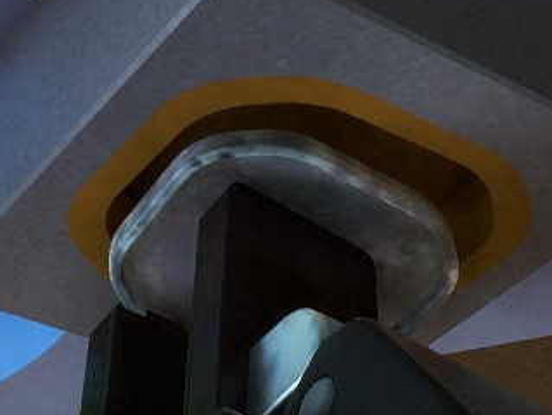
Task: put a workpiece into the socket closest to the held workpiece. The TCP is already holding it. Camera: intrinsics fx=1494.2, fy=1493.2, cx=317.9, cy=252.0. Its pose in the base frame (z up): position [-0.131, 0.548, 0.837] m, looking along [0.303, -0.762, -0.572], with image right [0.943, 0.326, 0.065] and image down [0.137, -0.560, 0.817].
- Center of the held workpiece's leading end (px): (284, 255)
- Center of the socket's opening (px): (303, 224)
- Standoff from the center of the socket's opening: 4 mm
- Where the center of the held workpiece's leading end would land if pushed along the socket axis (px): (282, 225)
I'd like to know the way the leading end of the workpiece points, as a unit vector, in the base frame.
[0.05, -0.20, -0.98]
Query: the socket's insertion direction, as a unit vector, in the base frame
[0.00, 0.00, -1.00]
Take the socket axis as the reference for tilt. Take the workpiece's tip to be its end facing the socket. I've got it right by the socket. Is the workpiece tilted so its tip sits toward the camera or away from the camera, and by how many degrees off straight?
Tip away from the camera, 12°
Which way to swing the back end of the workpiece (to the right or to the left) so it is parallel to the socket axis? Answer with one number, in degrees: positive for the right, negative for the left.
-1
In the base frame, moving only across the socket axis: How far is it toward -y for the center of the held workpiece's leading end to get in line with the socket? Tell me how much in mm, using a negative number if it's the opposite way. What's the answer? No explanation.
-1
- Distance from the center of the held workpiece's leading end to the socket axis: 3 mm
